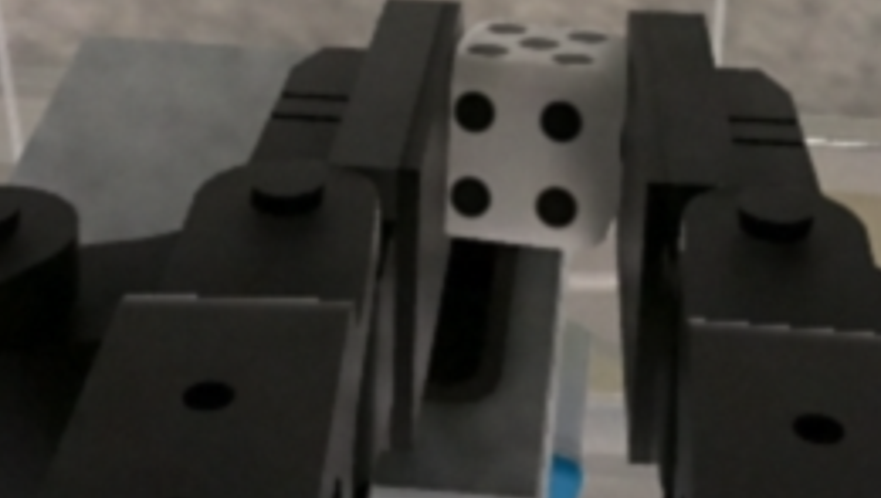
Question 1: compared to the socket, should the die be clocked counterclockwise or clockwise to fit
counterclockwise

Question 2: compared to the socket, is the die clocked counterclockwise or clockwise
clockwise

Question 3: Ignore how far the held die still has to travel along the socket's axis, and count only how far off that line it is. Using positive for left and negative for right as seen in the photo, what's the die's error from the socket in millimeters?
-14 mm

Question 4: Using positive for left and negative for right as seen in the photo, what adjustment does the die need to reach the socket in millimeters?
+14 mm

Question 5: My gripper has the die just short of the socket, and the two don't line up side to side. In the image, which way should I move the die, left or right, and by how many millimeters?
Left, 14 mm

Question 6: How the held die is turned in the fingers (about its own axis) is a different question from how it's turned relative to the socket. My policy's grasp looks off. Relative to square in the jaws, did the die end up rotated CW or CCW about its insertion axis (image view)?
CW

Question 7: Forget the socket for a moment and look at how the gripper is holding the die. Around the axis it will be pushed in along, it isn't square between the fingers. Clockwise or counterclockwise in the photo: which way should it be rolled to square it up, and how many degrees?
counterclockwise, 10 degrees

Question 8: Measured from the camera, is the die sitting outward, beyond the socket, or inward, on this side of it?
Outward

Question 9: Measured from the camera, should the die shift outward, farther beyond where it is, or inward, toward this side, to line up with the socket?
Inward

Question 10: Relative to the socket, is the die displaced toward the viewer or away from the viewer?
Away from the viewer

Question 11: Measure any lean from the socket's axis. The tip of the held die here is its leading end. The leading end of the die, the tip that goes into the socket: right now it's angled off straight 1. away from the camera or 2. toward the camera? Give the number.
2

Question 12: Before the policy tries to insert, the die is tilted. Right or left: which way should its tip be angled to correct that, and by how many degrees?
Right, 2 degrees

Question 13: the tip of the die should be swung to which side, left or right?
right
